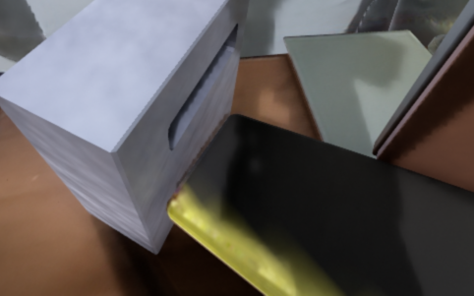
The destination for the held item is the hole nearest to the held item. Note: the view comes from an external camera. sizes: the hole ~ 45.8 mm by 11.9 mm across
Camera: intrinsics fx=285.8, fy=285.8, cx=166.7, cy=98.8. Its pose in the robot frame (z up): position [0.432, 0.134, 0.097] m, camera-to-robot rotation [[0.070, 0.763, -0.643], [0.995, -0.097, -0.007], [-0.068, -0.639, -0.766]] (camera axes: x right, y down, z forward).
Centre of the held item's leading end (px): [200, 158]
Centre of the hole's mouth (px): [207, 81]
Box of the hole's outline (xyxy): [167, 19, 239, 154]
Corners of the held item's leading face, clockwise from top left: [229, 110], [229, 122], [165, 216], [161, 206]
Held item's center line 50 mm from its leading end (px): [405, 265]
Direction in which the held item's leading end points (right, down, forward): [-0.80, -0.34, 0.50]
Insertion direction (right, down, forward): [-0.87, -0.34, 0.36]
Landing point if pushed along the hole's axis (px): [184, 151]
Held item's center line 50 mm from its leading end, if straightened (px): [396, 248]
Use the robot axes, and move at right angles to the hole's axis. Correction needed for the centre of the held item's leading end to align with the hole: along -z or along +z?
+z
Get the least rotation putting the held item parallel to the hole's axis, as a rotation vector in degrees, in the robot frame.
[-5, 3, 6]
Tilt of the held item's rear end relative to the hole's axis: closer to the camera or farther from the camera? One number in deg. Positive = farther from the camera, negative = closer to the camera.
-9
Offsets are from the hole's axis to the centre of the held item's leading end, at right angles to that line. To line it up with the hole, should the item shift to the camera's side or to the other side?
the camera's side
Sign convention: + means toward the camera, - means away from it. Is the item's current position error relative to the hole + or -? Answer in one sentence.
The error is -.
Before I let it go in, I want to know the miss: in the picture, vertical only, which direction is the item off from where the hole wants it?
Down
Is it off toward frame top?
No
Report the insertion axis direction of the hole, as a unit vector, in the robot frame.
[-0.55, -0.83, 0.00]
